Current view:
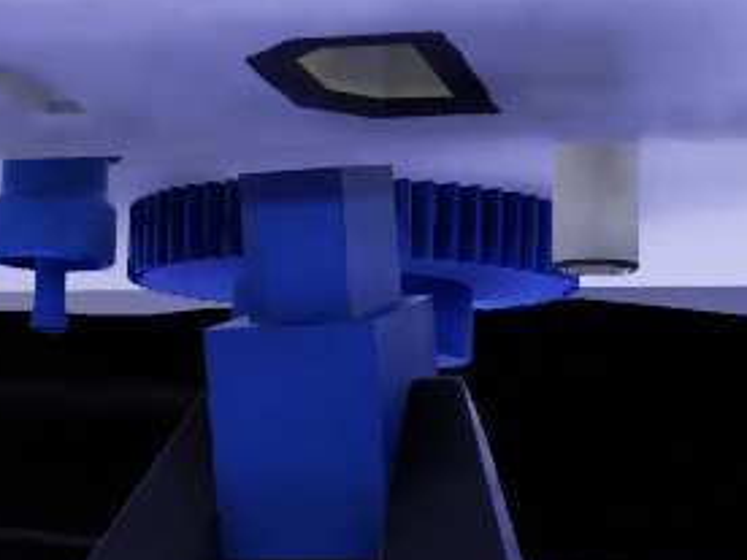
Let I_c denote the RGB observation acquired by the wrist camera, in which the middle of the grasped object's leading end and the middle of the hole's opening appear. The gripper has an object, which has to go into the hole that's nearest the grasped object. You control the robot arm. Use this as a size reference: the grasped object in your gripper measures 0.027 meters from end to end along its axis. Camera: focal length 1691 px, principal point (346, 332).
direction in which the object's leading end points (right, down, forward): [-0.07, -0.99, -0.09]
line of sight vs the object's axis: 90°
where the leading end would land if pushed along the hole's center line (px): (317, 78)
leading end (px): (315, 169)
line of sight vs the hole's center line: 76°
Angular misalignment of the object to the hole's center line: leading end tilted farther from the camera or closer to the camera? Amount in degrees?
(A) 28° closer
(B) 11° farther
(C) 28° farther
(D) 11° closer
D
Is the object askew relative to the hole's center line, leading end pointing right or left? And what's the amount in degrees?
left, 6°
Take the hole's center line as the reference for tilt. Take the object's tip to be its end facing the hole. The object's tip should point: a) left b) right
b
